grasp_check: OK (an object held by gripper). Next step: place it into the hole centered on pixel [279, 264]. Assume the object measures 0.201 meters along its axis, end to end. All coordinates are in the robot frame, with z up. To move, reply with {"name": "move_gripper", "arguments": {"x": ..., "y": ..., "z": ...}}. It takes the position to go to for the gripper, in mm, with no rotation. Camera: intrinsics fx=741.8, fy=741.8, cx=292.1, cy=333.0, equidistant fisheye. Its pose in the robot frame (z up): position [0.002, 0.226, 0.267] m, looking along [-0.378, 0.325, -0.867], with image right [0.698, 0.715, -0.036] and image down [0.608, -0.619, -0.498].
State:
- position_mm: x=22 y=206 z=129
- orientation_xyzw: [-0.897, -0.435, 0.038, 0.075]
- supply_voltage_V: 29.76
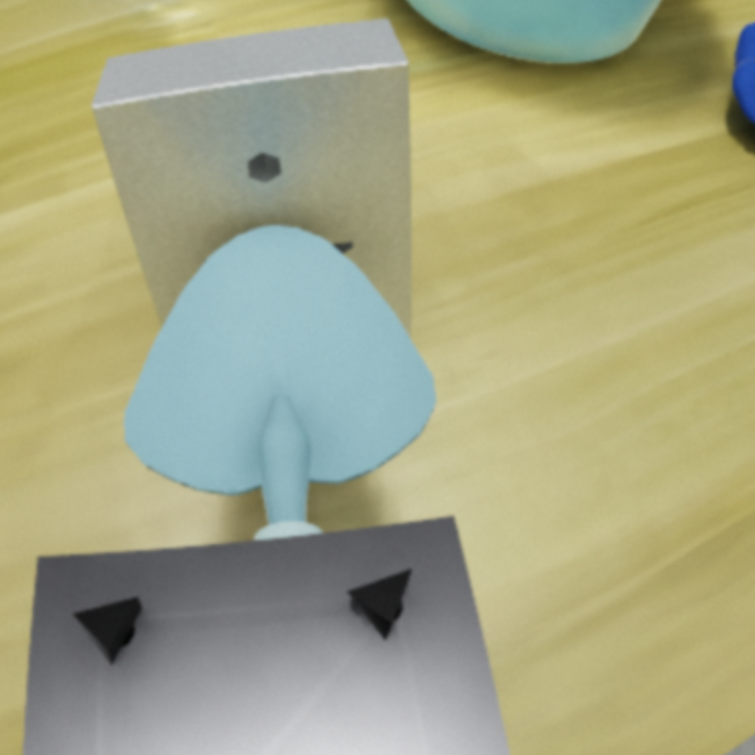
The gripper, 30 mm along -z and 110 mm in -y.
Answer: {"name": "move_gripper", "arguments": {"x": 22, "y": 96, "z": 99}}
